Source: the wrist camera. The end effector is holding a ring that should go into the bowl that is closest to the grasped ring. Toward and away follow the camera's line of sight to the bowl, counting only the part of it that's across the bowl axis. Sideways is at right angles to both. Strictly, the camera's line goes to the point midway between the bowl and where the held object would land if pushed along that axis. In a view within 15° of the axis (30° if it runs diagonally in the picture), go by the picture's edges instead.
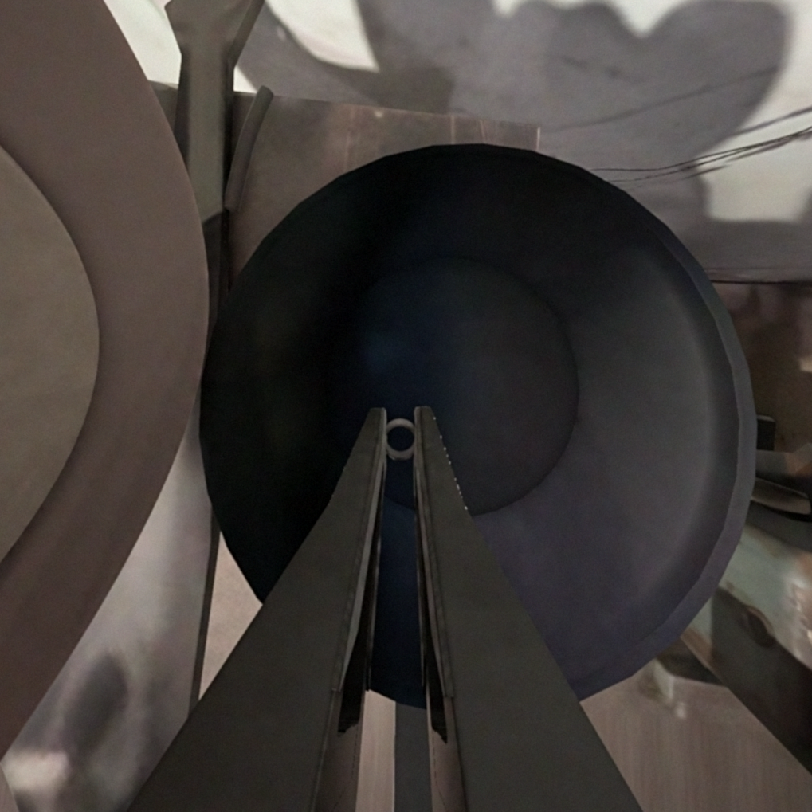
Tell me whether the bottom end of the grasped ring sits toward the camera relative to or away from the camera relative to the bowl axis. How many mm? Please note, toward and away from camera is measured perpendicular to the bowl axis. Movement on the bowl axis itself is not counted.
0.4 mm away
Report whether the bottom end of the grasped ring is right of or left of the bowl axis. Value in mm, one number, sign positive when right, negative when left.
-27.4
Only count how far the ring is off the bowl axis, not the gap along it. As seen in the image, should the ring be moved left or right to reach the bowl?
Right
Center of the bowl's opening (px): (472, 402)
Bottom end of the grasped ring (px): (400, 436)
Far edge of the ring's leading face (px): (407, 453)
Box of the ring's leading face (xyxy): [383, 418, 417, 454]
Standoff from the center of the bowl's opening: 0.6 mm
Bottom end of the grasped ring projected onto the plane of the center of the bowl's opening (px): (400, 435)
